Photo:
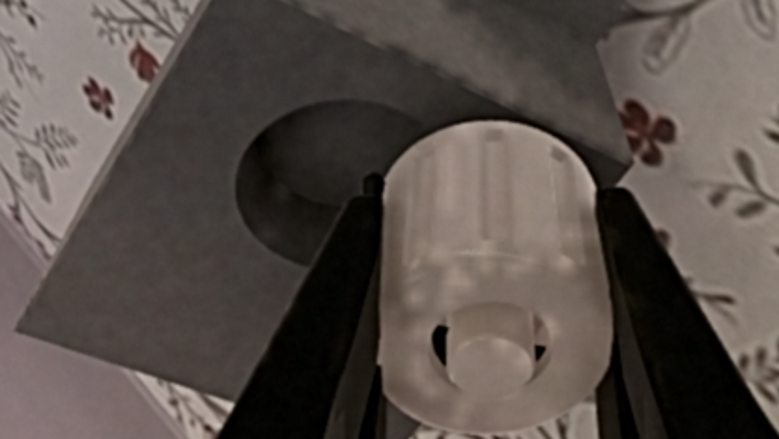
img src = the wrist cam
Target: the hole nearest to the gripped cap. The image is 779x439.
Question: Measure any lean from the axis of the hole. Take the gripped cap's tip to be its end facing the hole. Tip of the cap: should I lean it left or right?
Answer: Left.
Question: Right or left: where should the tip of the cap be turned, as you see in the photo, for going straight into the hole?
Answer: left
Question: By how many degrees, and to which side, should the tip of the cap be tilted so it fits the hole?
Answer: 3° to the left
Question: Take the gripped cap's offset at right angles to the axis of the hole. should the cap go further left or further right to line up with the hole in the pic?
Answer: further left
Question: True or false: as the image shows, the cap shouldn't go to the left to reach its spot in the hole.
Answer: False
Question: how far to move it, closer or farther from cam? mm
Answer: farther, 1.4 mm
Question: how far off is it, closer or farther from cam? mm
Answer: closer, 1.4 mm
